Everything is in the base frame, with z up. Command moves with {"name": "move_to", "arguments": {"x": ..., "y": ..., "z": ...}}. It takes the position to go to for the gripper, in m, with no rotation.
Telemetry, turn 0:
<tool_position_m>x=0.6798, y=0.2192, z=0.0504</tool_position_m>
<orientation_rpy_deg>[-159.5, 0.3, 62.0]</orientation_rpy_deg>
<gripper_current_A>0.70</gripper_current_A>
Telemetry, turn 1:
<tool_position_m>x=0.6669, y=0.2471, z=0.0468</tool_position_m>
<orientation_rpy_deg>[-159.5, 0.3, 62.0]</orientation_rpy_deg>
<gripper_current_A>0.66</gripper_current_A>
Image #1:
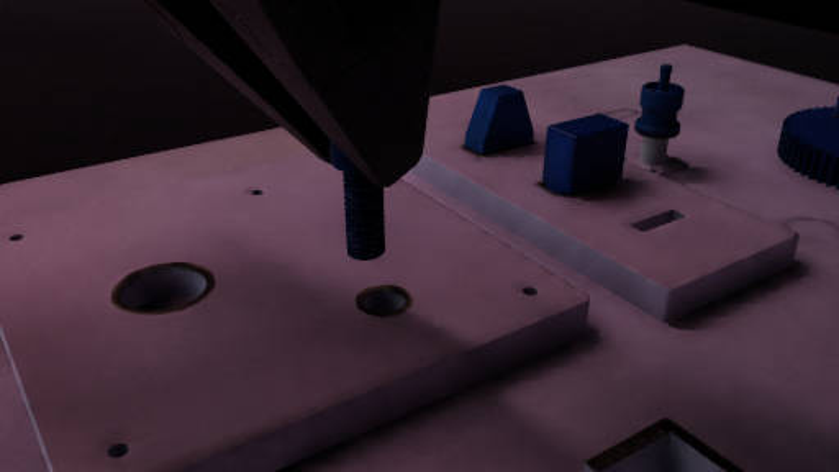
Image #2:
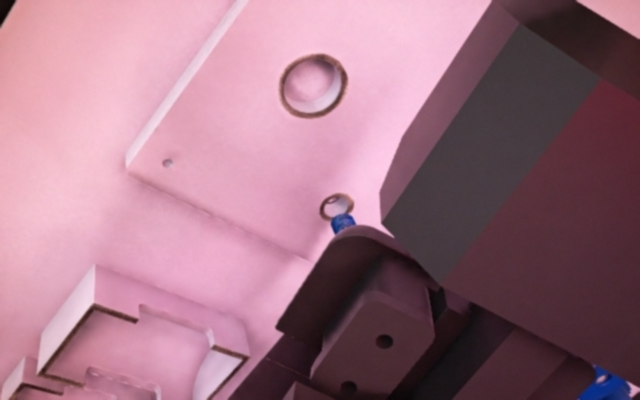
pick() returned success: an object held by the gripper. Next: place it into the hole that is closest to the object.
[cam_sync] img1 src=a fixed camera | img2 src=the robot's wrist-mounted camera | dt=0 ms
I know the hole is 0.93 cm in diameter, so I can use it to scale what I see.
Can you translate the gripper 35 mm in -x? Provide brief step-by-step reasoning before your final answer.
Now at x=0.6669, y=0.2471, z=0.0468
Move by x=-0.0350, y=0.0000, z=0.0000
x: 0.6669 - 0.0350 = 0.6319
y: 0.2471 + 0.0000 = 0.2471
z: 0.0468 + 0.0000 = 0.0468
Answer: {"name": "move_to", "arguments": {"x": 0.6319, "y": 0.2471, "z": 0.0468}}
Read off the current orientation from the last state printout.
[-159.5, 0.3, 62.0]
